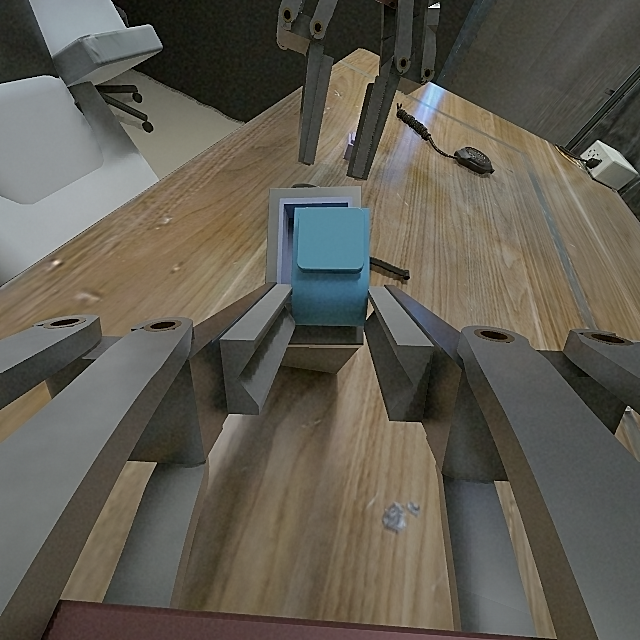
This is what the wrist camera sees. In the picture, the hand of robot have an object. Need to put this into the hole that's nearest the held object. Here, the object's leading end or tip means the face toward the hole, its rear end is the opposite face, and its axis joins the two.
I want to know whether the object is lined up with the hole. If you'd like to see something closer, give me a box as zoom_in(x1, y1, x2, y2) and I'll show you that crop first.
zoom_in(200, 180, 480, 460)
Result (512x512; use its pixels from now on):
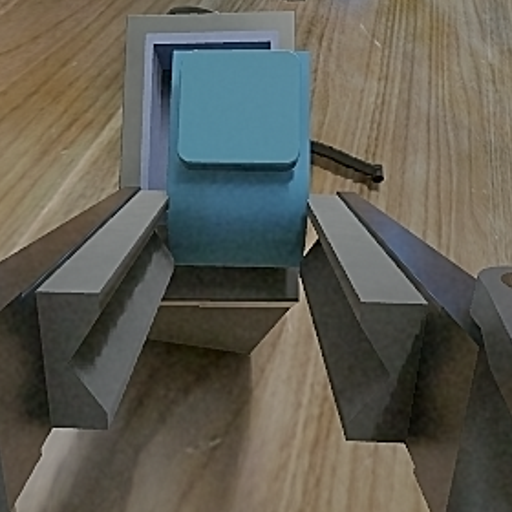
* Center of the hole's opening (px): x=210, y=125
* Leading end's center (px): x=239, y=176
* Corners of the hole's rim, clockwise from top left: x=153, y=44, x=271, y=41, x=271, y=212, x=147, y=212
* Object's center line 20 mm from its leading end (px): x=238, y=146
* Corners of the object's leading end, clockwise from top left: x=182, y=91, x=300, y=91, x=299, y=267, x=174, y=265
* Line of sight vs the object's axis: 19°
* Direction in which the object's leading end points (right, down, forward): [0.04, 0.17, 0.98]
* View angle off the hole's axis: 24°
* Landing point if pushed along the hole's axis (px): x=239, y=182

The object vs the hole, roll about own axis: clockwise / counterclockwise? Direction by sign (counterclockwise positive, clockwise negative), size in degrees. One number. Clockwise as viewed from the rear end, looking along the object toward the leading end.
-1

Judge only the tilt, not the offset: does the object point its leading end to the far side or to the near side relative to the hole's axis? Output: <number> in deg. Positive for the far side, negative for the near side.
-1

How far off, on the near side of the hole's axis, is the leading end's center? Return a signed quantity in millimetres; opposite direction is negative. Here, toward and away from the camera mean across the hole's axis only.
17.7

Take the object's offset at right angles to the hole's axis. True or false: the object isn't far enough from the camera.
True
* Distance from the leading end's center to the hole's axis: 18.6 mm
